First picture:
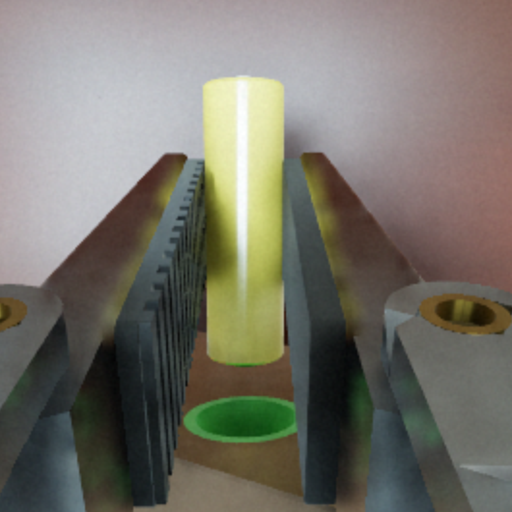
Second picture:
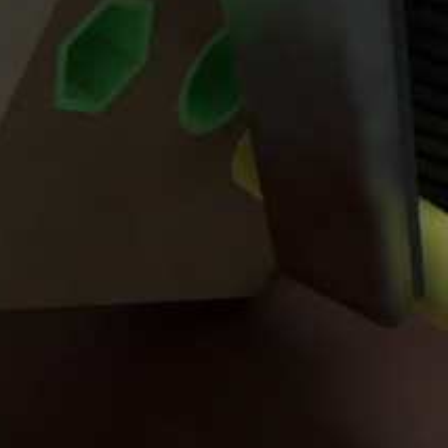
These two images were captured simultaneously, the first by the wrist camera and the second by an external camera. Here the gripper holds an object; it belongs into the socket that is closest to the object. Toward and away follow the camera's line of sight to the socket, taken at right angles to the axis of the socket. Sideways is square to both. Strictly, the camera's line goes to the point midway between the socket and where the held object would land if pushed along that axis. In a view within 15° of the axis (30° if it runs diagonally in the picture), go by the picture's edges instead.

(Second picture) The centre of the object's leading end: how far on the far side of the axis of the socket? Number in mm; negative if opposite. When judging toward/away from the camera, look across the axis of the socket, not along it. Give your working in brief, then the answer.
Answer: The second picture: leading end at (253, 141), socket at (224, 76)
The first picture: leading end at (245, 363), socket at (246, 417)
Let g be the gap along the axis, d the offset away from the second picture's camera, and s the offset downward in the second picture
s ≈ 6.3 mm
In the second picture it looks 9.3 mm out along the axis: 0.87 g + 0.48 d - 0.01 s = 9.3
In the first picture it looks 0.2 mm across the axis (right is positive): -0.66 d + 0.75 s = 0.2
Solving: g = 7.0 mm, d = 6.9 mm
Final answer: 6.9
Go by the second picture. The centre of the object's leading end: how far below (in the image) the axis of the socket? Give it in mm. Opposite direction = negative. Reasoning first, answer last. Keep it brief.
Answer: Leading end at (253, 141), socket at (224, 76)
Gap along the axis ≈ 6.9 mm
Pushed straight in, it lands at (220, 120)
Its miss has a component of 38.6 px down in the image
Scale that way ≈ 6.13 px/mm
Offset = 38.6 / 6.13 = 6.3 mm
Final answer: 6.3
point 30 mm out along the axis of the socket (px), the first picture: (241, 244)
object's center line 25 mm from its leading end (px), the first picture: (244, 228)
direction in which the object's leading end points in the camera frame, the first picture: [0.00, 0.98, 0.17]
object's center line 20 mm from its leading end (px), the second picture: (354, 209)
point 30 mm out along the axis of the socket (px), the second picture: (382, 173)
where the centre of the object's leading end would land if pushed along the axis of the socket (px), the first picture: (246, 398)
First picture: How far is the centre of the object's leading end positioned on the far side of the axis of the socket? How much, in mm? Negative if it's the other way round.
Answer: 9.3
